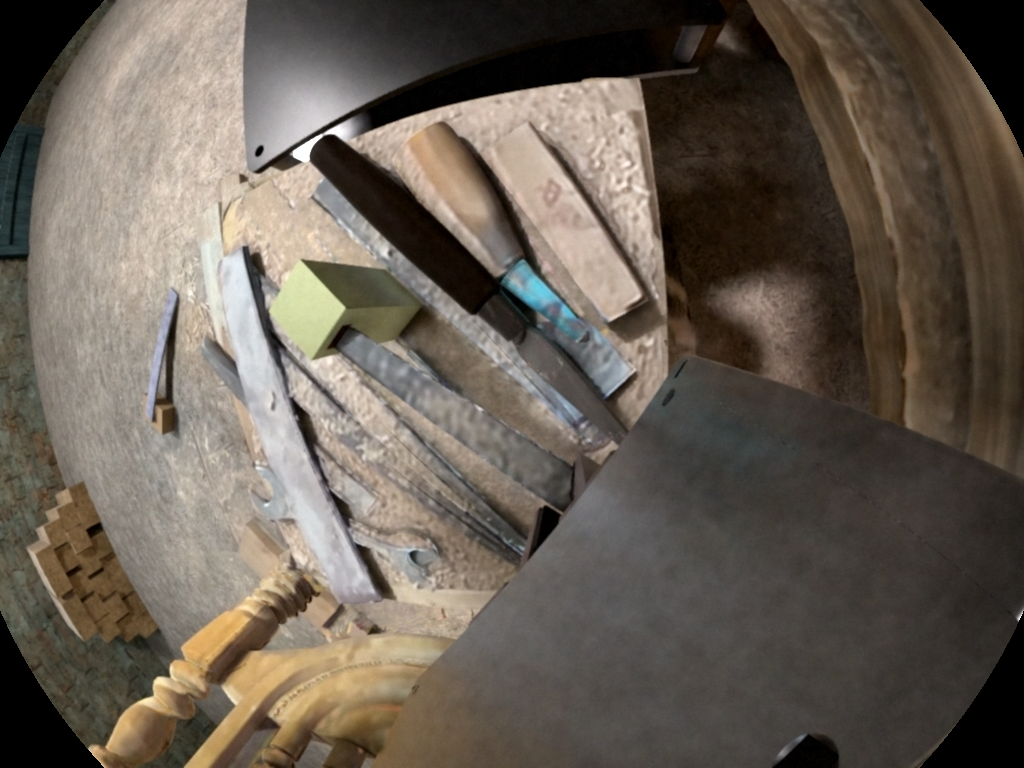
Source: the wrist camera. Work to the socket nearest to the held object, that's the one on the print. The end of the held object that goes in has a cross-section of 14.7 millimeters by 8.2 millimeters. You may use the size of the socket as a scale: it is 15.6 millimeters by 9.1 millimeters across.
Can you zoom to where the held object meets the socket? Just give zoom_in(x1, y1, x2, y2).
zoom_in(300, 300, 440, 440)
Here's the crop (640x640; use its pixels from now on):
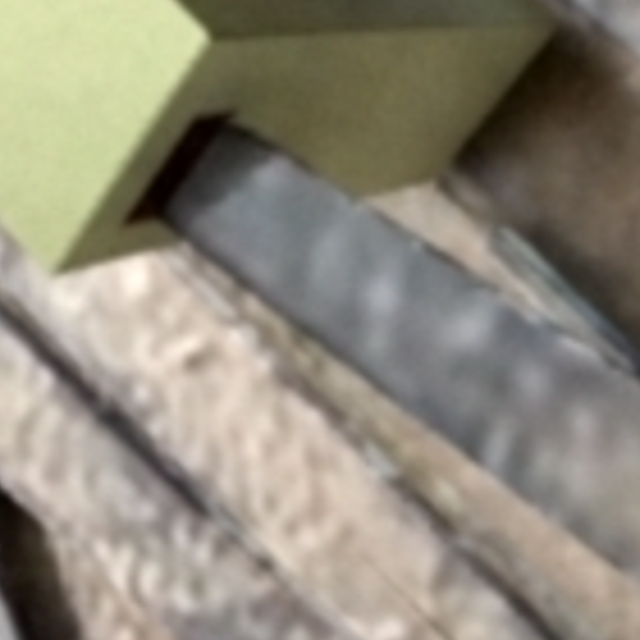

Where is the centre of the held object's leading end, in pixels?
(201, 171)

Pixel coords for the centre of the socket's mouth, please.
(179, 168)

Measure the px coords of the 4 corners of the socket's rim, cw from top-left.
(193, 117), (238, 111), (166, 215), (120, 226)

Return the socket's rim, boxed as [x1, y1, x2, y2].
[120, 111, 238, 226]

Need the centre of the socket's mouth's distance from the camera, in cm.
20.0 cm

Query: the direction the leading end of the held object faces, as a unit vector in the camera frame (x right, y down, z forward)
[-0.84, -0.54, 0.05]

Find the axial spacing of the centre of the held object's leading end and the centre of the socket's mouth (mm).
2.3

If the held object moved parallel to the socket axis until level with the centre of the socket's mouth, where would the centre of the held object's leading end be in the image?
(188, 157)

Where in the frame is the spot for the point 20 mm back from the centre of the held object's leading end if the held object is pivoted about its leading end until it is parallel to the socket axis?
(321, 296)

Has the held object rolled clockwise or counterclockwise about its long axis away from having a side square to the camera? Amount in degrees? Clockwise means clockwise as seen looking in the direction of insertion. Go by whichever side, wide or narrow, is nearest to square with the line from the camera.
9° counterclockwise

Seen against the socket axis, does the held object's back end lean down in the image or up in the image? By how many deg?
10° up

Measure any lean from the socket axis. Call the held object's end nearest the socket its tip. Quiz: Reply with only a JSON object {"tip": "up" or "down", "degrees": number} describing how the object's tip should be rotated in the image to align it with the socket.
{"tip": "up", "degrees": 10}

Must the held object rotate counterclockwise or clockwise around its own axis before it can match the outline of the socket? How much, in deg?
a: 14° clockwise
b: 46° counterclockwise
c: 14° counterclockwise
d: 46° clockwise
c

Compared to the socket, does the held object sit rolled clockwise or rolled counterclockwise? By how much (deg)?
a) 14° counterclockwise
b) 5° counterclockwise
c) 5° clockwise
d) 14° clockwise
d

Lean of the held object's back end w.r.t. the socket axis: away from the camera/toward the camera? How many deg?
7° toward
